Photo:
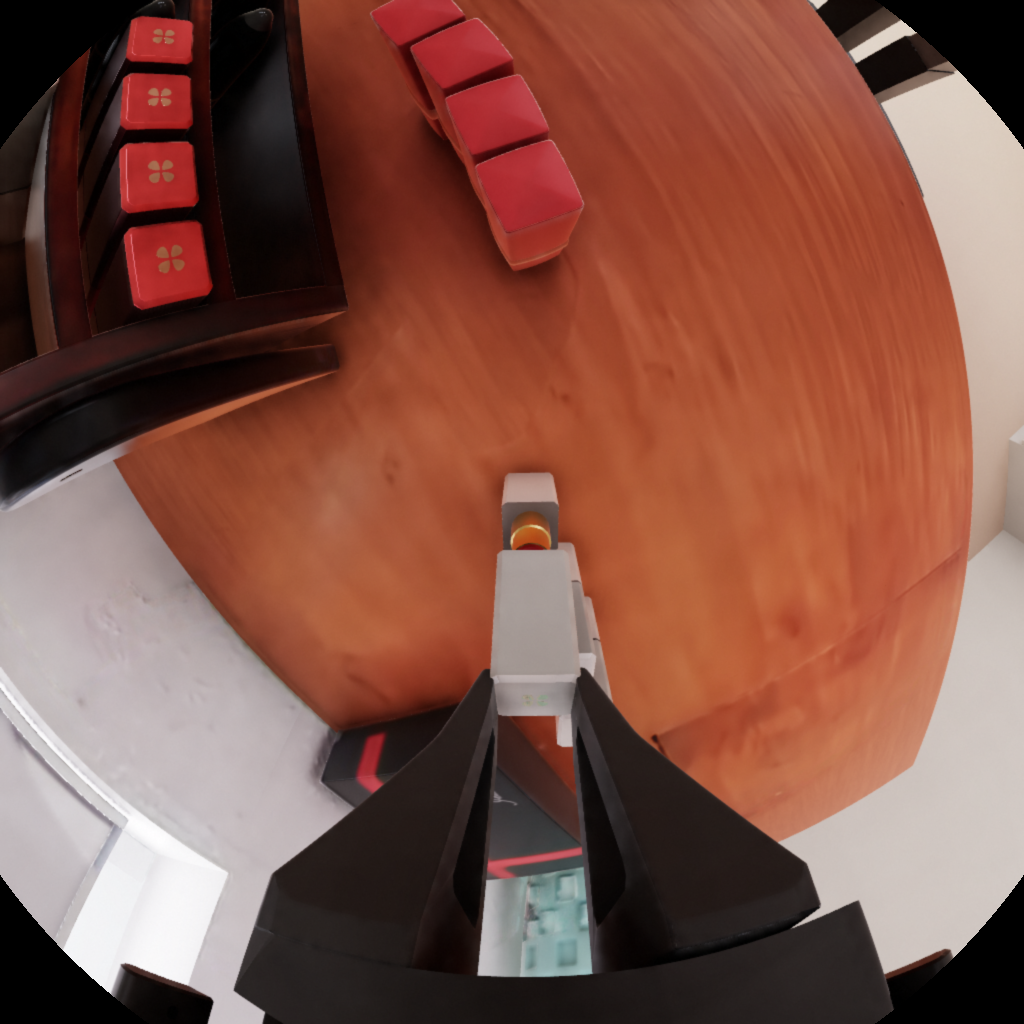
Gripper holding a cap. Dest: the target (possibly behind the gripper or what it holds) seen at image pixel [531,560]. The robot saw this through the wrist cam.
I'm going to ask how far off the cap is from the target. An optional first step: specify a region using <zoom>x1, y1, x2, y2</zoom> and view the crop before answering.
<zoom>400, 520, 640, 760</zoom>
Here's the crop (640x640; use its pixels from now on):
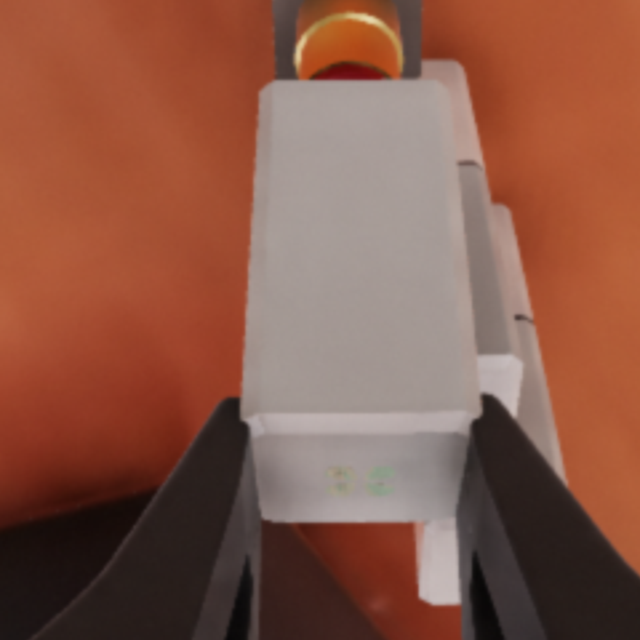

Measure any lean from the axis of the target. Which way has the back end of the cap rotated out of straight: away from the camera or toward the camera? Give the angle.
Away from the camera, 14°

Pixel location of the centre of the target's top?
[350, 106]

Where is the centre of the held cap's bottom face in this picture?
[353, 145]

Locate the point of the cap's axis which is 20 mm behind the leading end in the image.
[356, 281]

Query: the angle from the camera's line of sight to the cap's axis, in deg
47

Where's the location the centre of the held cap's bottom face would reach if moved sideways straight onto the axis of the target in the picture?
[351, 145]
